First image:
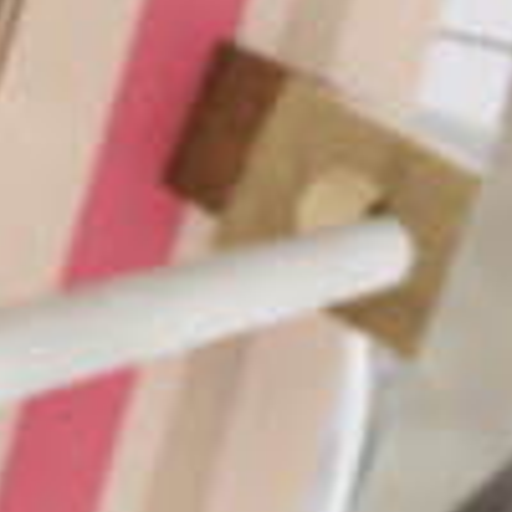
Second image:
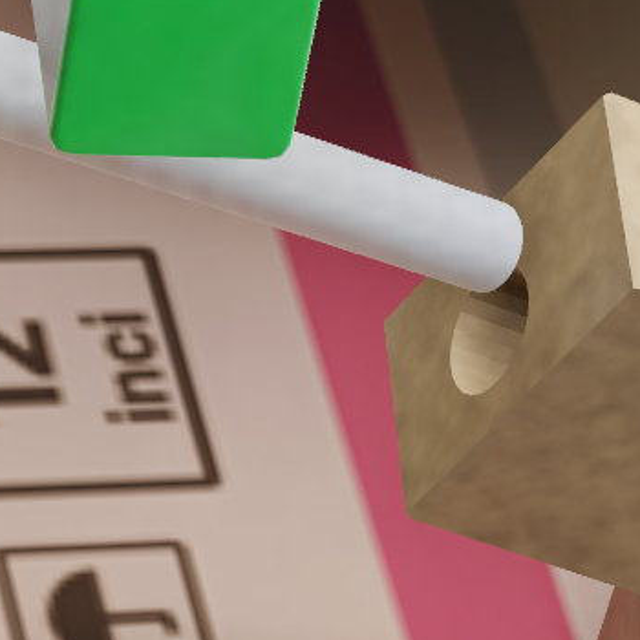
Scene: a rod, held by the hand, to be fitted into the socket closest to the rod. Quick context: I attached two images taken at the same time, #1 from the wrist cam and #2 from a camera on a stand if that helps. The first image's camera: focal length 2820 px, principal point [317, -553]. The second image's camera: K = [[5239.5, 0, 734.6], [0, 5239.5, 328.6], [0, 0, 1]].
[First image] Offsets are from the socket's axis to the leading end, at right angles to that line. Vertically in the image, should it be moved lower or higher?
Higher

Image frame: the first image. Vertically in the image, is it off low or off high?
Low

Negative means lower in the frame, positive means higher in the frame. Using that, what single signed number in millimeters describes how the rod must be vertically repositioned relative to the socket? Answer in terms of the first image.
+1.9 mm

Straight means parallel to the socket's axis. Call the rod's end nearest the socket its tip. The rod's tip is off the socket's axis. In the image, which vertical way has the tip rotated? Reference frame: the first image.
Up

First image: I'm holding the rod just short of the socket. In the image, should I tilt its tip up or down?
Down

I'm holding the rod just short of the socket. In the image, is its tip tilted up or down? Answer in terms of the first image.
Up

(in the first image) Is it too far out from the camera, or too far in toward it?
Too far in toward the camera, 8.3 mm.

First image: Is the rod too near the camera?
Yes

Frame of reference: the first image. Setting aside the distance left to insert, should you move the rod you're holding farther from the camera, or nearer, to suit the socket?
Farther

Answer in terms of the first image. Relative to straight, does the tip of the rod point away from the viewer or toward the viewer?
away

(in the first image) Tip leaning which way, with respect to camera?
Away from the camera.

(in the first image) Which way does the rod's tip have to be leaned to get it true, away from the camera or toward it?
Toward
